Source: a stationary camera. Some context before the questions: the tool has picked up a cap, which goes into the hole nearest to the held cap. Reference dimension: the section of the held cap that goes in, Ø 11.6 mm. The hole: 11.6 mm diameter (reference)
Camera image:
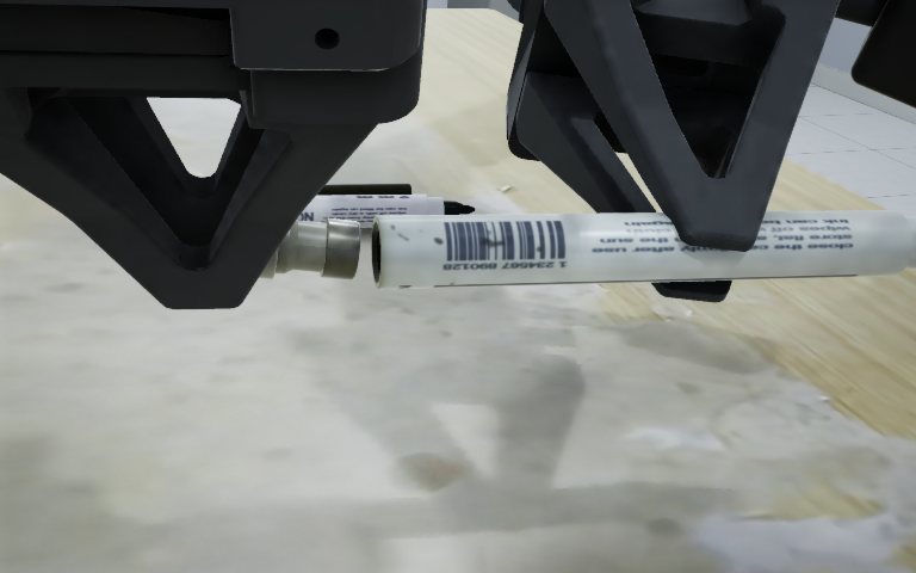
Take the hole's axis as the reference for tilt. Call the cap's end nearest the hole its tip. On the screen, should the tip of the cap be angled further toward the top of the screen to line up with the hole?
Yes
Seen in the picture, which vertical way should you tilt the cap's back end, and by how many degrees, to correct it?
Down, 6.6°
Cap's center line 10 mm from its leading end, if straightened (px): [304, 252]
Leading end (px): [355, 251]
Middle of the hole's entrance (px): [376, 252]
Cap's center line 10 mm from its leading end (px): [304, 245]
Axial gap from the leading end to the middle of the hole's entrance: 4 mm
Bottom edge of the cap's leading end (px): [353, 280]
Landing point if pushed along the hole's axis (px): [376, 250]
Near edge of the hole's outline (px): [380, 252]
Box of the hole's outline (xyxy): [371, 221, 380, 283]
